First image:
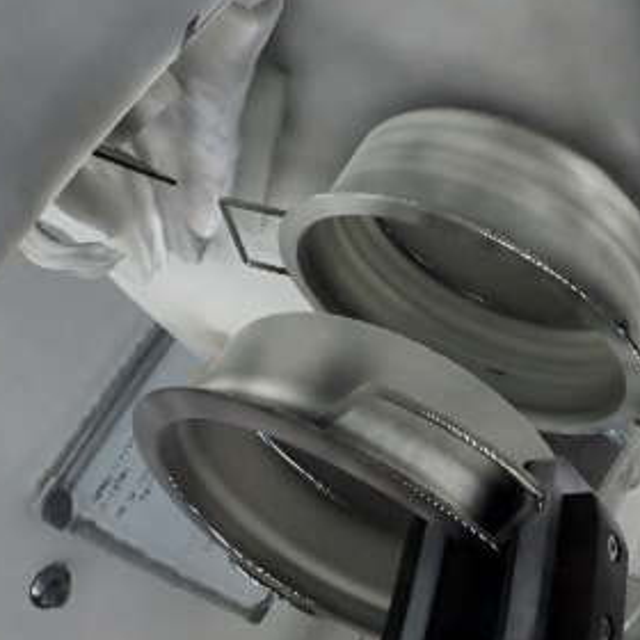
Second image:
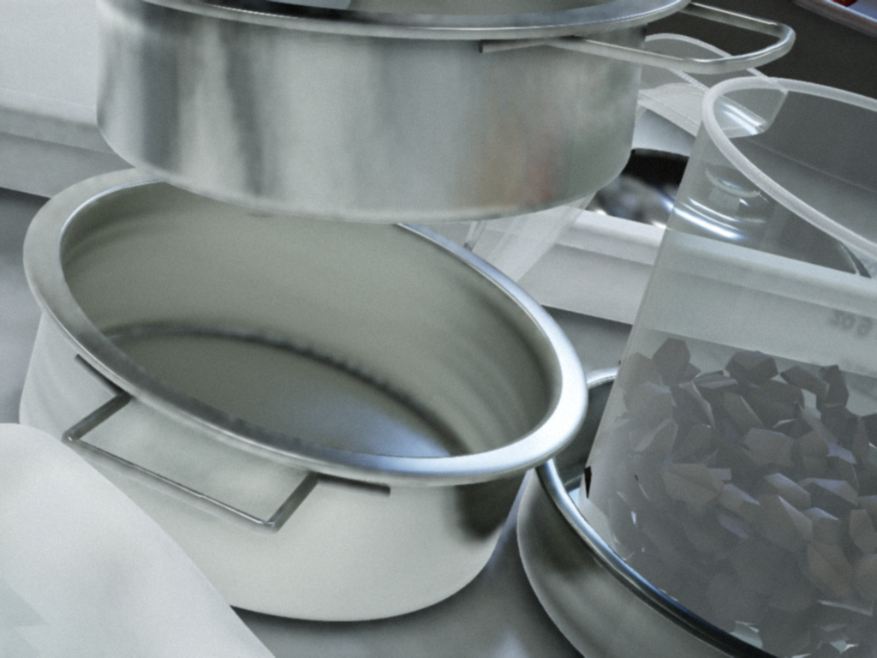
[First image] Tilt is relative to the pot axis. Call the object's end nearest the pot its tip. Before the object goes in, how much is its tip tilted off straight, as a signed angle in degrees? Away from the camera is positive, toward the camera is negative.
+15°
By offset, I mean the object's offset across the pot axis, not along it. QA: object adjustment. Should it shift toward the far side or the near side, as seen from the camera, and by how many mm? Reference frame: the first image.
Far side, 0.8 mm
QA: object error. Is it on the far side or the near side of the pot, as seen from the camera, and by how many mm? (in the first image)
Near side, 0.8 mm
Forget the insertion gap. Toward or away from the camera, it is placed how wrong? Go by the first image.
Too much toward the camera
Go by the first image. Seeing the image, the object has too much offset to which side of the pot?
The left
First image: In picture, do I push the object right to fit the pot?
Yes
